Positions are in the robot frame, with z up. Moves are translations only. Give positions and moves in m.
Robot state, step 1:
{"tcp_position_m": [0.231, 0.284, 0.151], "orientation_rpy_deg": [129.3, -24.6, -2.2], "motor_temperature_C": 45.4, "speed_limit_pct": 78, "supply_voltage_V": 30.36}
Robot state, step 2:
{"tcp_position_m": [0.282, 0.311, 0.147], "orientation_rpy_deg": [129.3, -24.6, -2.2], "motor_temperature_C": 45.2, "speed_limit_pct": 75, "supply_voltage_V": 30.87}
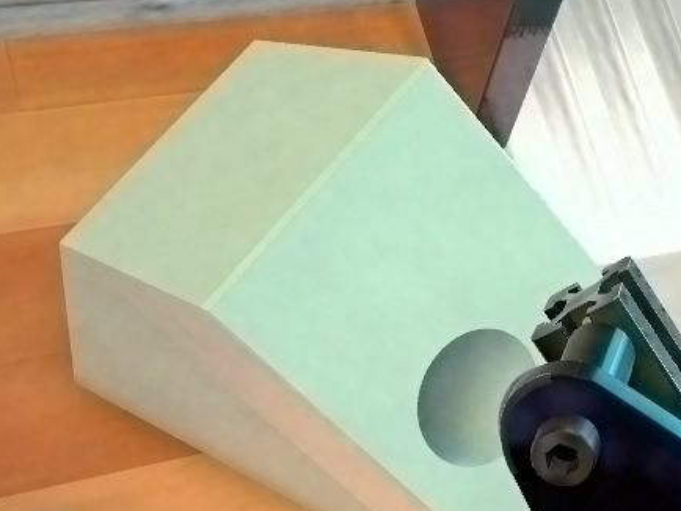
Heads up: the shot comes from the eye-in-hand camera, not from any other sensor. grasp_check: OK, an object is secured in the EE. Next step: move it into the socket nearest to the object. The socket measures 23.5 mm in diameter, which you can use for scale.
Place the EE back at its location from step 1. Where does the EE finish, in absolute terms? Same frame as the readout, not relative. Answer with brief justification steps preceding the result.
Now at [0.282, 0.311, 0.147]
Move by [-0.051, -0.027, 0.004]
x: 0.282 - 0.051 = 0.231
y: 0.311 - 0.027 = 0.284
z: 0.147 + 0.004 = 0.151
Final answer: [0.231, 0.284, 0.151]
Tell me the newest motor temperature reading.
45.2 C
